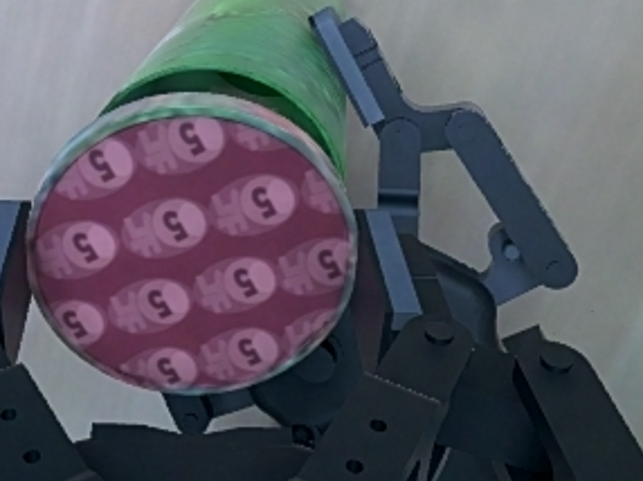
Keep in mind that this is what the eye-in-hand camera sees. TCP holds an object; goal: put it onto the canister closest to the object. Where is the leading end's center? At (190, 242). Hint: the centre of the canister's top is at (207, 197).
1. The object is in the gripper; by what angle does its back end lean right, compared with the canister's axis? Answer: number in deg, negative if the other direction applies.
11

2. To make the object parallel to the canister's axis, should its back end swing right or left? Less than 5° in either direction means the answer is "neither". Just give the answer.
Left

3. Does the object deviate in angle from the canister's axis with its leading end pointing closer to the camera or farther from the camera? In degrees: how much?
Closer, 2°

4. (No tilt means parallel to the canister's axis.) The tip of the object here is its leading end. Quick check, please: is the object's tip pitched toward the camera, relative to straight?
Yes
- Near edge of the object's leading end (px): (249, 100)
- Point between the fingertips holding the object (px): (190, 237)
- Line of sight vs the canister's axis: 23°
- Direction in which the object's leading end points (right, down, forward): [0.02, -0.41, 0.91]
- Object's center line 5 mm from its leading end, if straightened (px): (187, 251)
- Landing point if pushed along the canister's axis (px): (207, 200)
